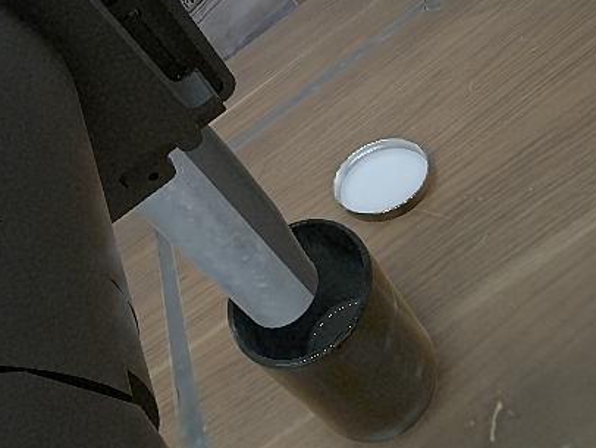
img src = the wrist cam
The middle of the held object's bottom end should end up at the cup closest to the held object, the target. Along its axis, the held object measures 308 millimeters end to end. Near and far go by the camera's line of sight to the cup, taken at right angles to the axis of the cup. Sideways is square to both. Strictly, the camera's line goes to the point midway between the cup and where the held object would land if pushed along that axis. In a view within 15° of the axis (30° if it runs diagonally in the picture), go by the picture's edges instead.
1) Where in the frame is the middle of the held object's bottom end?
(282, 289)
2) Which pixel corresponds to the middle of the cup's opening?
(293, 283)
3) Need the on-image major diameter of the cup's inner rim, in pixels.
152 px
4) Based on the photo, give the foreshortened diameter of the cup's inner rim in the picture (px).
117 px
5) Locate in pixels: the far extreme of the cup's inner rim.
(258, 246)
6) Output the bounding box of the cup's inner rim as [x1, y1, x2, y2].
[230, 222, 364, 360]
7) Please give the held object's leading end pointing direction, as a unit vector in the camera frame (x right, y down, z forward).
[0.55, 0.69, 0.47]
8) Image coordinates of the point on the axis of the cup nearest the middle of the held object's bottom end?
(290, 280)
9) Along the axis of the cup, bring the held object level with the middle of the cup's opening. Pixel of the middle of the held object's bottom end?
(284, 291)
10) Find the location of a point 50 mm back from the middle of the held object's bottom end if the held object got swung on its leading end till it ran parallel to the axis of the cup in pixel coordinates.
(233, 237)
